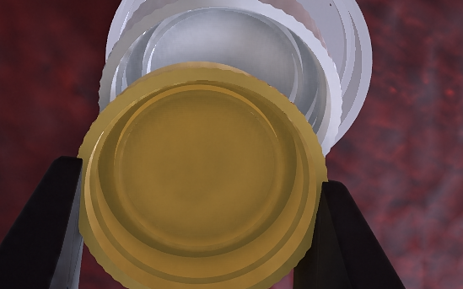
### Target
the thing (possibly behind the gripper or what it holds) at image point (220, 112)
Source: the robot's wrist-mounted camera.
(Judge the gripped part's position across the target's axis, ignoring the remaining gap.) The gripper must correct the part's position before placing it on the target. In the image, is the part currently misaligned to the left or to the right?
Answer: To the left
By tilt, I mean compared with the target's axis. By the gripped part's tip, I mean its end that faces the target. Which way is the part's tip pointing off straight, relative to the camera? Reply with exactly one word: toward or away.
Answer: away
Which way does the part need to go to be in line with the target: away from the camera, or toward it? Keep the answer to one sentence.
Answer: It needs to go toward the camera.
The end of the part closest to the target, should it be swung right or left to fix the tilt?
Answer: It should be swung right.
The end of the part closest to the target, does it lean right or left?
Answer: It leans left.
